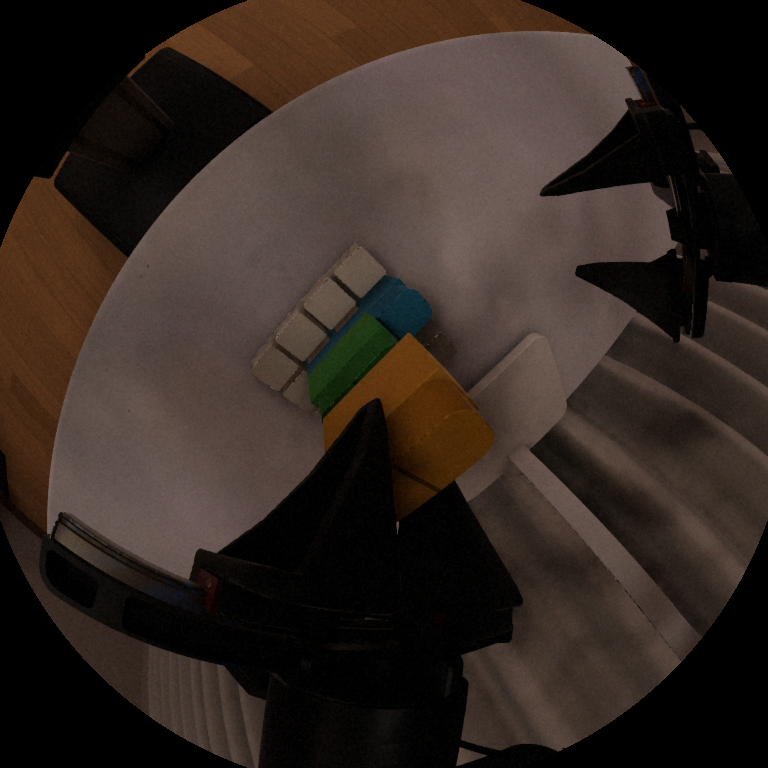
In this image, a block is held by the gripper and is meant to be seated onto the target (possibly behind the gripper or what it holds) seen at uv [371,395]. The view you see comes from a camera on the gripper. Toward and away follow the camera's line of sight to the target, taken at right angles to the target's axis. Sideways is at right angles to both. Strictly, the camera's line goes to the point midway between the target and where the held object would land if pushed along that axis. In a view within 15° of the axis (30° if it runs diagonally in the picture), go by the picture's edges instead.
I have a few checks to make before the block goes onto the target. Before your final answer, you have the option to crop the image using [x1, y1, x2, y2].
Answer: [240, 290, 520, 570]
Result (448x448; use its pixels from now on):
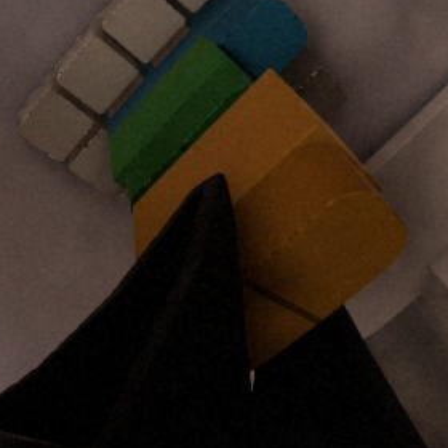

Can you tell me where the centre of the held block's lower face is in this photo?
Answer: (230, 166)

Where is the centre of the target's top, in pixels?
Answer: (210, 169)

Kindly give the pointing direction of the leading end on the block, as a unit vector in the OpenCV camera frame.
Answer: [-0.20, -0.48, 0.85]

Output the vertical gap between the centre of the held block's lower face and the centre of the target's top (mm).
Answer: 6.8

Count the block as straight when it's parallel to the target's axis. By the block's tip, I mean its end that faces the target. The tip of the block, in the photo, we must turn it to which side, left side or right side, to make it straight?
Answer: left

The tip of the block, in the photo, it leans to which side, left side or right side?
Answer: right

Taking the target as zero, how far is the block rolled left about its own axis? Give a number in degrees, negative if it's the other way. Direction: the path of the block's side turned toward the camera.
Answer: +1.4

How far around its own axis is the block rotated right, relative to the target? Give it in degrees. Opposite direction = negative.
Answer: -1.4

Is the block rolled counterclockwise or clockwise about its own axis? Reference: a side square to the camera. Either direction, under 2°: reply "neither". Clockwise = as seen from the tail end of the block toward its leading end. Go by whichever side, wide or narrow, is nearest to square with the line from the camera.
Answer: Counterclockwise

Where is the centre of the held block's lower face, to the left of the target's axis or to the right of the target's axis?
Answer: Right

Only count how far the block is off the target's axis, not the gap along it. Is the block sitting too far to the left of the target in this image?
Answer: No

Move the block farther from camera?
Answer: Yes

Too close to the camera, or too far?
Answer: Too close.
